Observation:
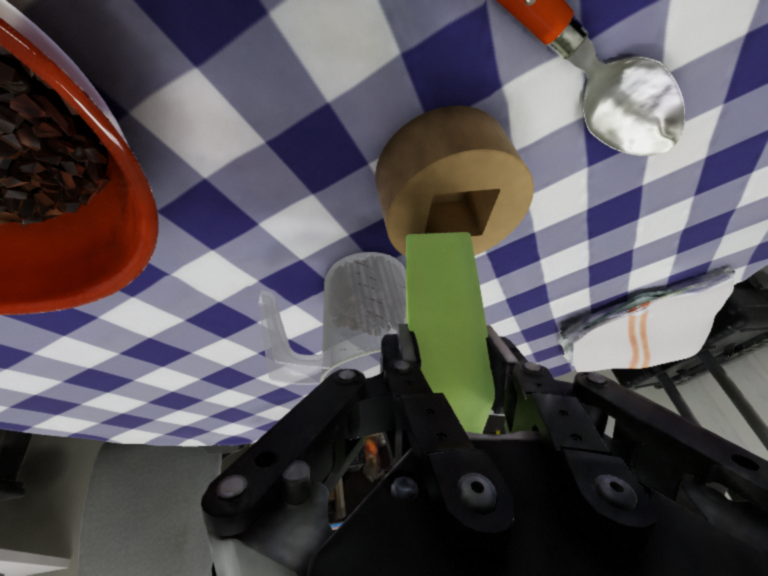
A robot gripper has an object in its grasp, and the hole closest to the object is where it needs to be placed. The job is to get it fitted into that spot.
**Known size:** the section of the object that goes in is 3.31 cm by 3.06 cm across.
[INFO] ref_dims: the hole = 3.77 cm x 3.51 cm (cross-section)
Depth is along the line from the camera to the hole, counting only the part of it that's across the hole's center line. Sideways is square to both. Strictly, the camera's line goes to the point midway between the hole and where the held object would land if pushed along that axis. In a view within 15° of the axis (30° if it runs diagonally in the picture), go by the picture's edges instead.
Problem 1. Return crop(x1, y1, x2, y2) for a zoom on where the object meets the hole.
crop(270, 80, 620, 430)
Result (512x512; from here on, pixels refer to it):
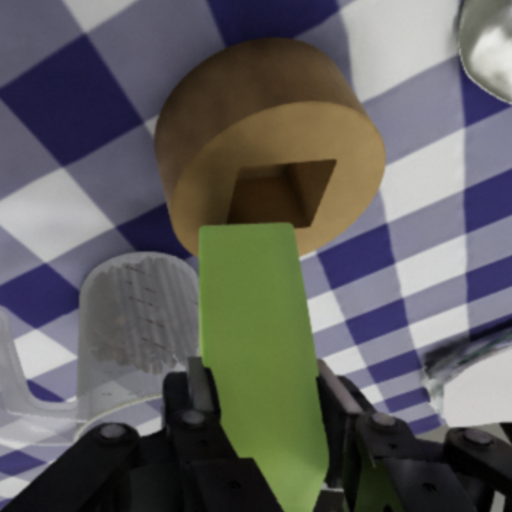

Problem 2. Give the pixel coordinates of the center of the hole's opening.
(277, 199)

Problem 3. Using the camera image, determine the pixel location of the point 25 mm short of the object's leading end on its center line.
(248, 306)

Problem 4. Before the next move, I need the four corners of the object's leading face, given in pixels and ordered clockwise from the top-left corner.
(200, 222), (291, 219), (280, 272), (199, 273)

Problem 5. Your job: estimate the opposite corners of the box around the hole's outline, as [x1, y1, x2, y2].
[224, 158, 337, 235]

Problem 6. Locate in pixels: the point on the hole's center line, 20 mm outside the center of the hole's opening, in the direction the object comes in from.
(293, 237)

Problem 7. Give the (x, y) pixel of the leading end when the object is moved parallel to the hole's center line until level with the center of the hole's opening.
(230, 211)

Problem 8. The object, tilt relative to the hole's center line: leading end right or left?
right

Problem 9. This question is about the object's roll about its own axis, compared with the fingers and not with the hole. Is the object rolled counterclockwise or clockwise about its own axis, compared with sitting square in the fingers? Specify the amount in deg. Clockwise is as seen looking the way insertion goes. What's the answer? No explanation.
5 degrees counterclockwise

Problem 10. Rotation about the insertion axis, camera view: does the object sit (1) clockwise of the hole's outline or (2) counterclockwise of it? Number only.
2

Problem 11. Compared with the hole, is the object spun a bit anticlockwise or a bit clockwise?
anticlockwise

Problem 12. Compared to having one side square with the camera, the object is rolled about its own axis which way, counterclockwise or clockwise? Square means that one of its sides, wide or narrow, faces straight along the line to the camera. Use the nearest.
clockwise

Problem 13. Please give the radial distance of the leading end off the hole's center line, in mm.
18.7
